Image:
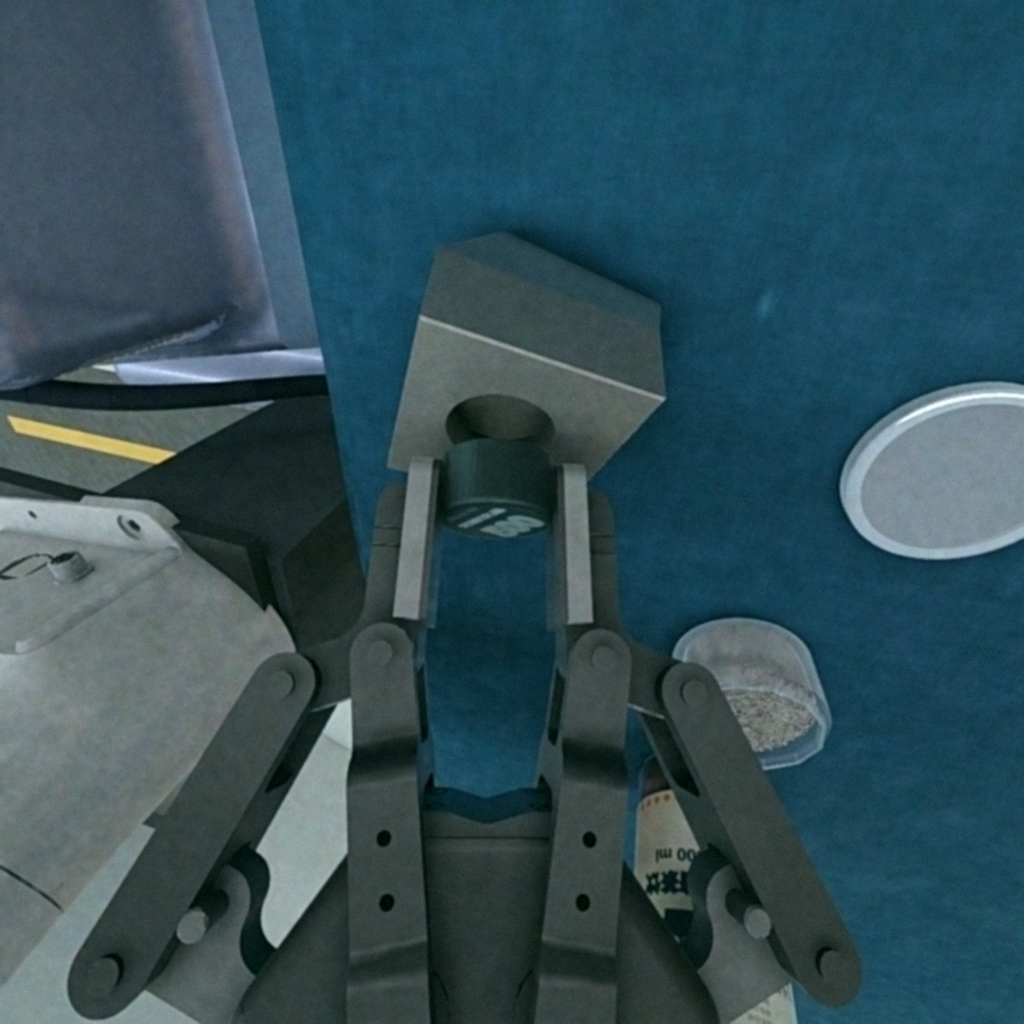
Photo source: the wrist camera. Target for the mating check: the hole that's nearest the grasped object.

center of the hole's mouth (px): [500, 433]
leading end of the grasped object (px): [497, 464]
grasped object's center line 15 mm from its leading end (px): [495, 520]
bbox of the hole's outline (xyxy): [445, 394, 555, 464]
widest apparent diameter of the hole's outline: 111 px
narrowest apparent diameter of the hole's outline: 70 px
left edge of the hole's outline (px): [445, 426]
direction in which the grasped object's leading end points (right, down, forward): [0.02, -0.94, 0.34]
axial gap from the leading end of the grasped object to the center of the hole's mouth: 10 mm
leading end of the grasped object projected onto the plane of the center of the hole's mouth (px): [501, 433]
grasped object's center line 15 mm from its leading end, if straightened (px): [491, 516]

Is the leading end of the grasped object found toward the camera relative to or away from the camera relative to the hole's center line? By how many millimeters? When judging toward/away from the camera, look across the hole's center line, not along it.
0 mm

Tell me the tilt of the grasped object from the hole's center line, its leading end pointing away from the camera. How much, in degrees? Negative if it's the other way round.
-9

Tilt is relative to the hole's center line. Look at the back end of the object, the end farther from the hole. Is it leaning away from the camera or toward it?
Away

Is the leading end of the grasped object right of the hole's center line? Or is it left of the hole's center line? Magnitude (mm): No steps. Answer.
0 mm

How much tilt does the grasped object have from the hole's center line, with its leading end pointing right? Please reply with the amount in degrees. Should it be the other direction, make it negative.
-4
